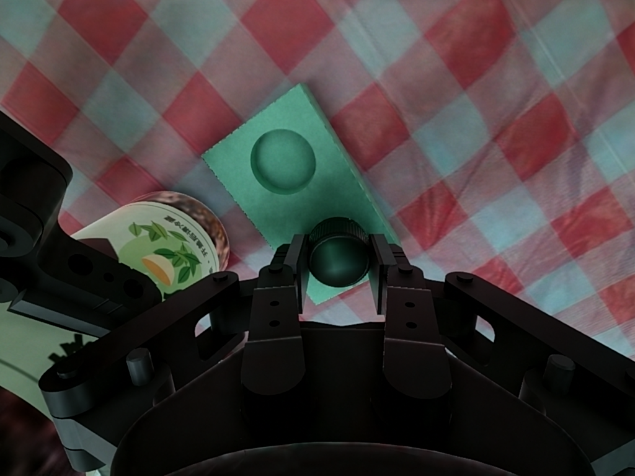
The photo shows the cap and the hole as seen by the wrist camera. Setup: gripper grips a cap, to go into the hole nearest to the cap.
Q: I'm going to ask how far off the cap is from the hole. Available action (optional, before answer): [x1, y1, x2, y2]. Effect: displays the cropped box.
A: [270, 190, 400, 320]
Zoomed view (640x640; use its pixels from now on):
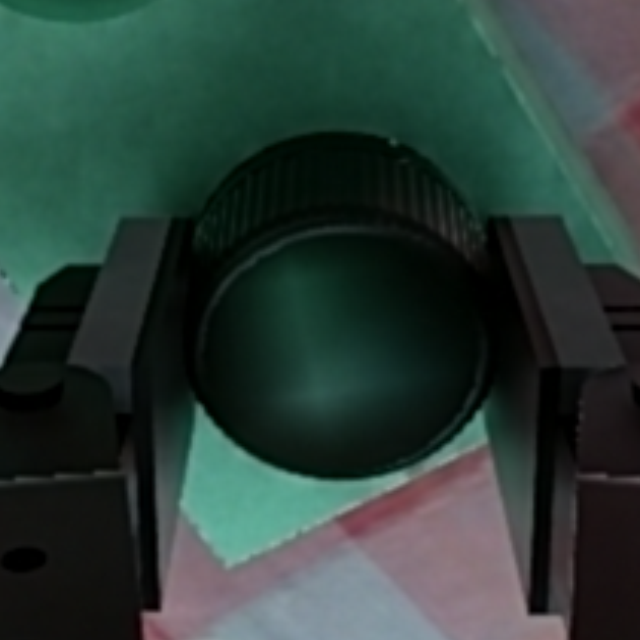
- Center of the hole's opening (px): [337, 268]
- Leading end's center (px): [339, 269]
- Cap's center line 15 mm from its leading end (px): [340, 344]
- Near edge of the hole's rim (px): [341, 131]
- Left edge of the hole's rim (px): [191, 263]
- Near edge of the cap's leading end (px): [343, 133]
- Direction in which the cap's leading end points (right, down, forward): [0.05, -0.45, 0.89]
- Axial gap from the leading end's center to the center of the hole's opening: 4 mm
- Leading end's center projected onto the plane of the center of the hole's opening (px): [339, 253]
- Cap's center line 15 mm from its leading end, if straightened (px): [337, 342]

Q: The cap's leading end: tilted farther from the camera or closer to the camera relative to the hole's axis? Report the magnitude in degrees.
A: Closer, 1 degree

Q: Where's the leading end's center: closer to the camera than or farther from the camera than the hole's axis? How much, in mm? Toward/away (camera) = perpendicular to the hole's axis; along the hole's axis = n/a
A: Closer, 2 mm

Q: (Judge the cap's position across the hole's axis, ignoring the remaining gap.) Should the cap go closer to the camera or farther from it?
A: Farther
